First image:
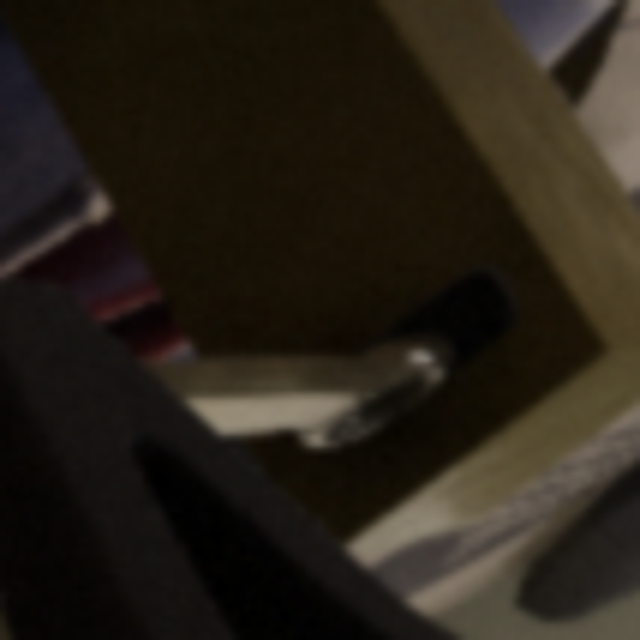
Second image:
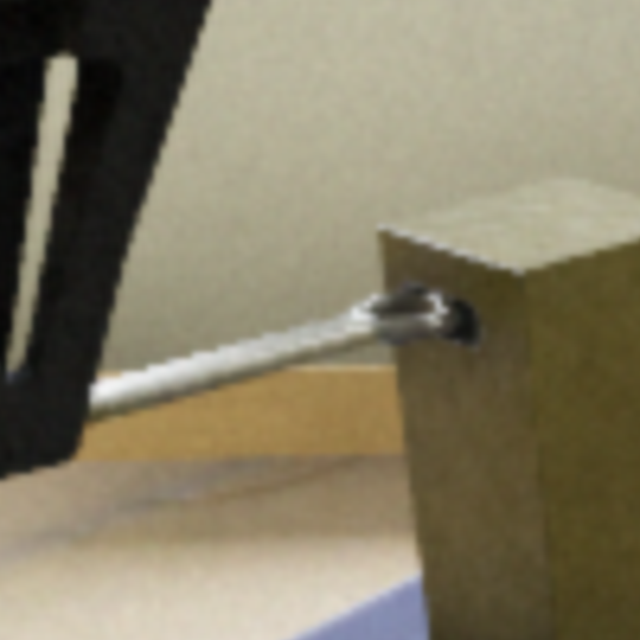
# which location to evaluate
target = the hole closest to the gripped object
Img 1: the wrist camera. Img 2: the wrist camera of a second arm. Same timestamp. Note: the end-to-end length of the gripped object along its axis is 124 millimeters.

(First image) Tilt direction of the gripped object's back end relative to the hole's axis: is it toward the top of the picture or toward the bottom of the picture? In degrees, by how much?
1 degree up
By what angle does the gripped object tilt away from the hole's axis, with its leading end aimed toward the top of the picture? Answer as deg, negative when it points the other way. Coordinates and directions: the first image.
-1
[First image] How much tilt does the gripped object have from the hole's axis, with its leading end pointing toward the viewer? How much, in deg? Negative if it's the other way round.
-1
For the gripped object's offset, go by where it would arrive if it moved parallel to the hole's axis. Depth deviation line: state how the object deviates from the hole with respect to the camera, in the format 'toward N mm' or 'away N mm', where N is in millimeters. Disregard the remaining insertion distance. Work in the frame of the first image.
away 2 mm
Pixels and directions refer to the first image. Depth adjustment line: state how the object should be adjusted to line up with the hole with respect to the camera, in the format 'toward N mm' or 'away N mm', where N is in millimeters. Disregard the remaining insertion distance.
toward 2 mm
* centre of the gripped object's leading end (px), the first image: (411, 388)
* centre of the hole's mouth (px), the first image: (425, 347)
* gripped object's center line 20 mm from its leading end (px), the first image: (324, 393)
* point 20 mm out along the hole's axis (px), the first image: (337, 352)
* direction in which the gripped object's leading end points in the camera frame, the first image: [0.56, 0.07, 0.83]
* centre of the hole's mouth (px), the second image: (441, 315)
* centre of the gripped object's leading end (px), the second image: (448, 304)
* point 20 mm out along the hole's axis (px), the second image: (342, 343)
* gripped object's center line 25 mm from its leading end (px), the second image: (321, 339)
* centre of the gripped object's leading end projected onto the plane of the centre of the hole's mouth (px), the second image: (451, 303)
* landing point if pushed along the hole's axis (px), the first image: (414, 387)
